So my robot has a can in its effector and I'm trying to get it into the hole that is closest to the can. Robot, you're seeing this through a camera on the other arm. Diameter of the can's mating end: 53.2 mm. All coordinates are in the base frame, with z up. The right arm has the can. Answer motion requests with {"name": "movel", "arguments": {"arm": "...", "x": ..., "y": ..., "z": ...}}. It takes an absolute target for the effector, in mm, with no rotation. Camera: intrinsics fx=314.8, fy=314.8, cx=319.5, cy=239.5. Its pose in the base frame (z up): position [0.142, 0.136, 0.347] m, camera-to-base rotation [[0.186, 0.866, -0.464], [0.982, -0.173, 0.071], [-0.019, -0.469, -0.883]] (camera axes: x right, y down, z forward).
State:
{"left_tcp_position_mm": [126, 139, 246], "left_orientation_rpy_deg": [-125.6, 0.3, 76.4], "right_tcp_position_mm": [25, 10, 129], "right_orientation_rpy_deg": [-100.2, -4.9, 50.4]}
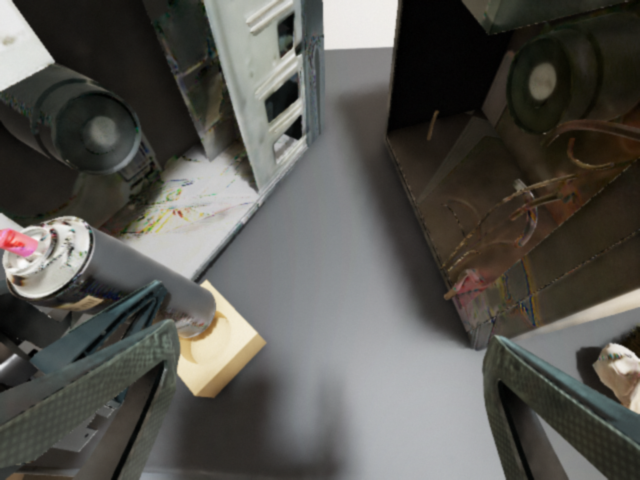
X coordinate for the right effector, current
25
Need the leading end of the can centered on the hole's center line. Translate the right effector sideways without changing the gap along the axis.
{"name": "movel", "arguments": {"arm": "right", "x": 50, "y": 20, "z": 129}}
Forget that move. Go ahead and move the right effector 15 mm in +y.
{"name": "movel", "arguments": {"arm": "right", "x": 25, "y": 25, "z": 129}}
